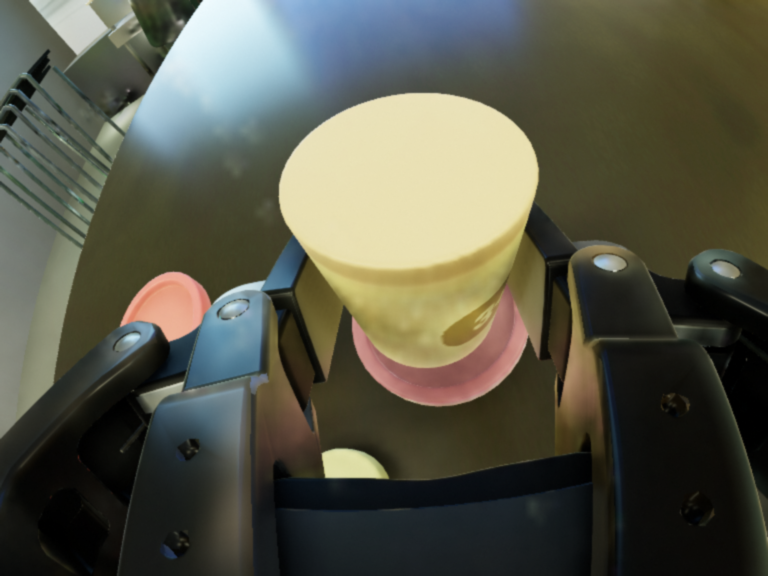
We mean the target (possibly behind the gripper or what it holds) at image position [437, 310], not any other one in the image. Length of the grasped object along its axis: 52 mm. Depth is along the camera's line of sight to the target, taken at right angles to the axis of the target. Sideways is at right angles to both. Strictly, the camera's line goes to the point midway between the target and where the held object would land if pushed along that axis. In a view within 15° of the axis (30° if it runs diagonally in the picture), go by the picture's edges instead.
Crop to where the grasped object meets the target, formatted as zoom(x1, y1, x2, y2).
zoom(260, 80, 600, 420)
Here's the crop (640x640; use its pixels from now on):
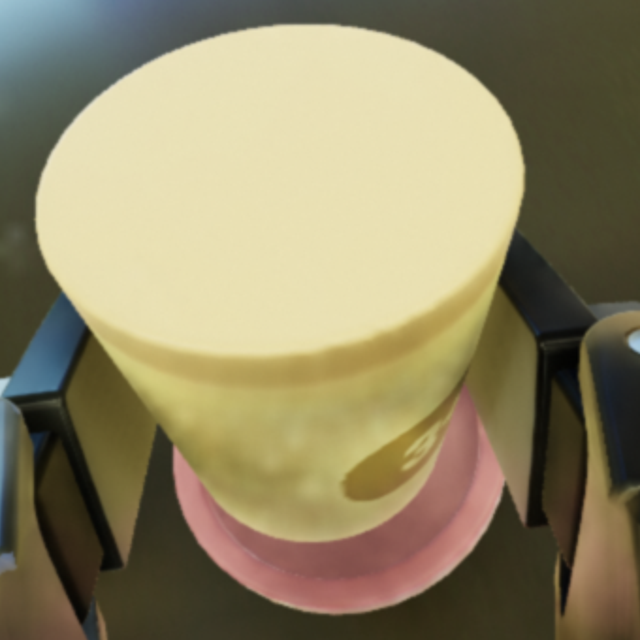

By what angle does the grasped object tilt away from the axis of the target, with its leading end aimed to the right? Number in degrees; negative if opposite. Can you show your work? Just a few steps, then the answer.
Leading end at (315, 424)
50 mm back along its center line: (274, 166)
If it were straight, that would be at (206, 215)
The difference has a component of 83.8 px to the right
At about 10.77 px/mm, that's 83.8 / 10.77 = 7.8 mm
Its upper end leans asin(7.8 / 50) = 9° that way, so its leading end points to the left
So: -9

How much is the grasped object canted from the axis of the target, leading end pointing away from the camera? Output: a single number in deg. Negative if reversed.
-3

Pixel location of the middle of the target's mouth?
(334, 433)

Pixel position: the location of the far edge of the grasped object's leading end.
(269, 332)

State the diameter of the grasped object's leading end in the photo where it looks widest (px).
251 px

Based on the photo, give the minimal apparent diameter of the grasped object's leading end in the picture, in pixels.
219 px

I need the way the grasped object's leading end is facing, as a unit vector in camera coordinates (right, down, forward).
[0.17, 0.52, 0.84]

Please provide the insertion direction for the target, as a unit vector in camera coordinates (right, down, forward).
[0.29, 0.42, 0.86]

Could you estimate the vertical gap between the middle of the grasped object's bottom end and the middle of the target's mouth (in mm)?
5.8 mm

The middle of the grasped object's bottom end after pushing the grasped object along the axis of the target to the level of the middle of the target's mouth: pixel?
(322, 438)
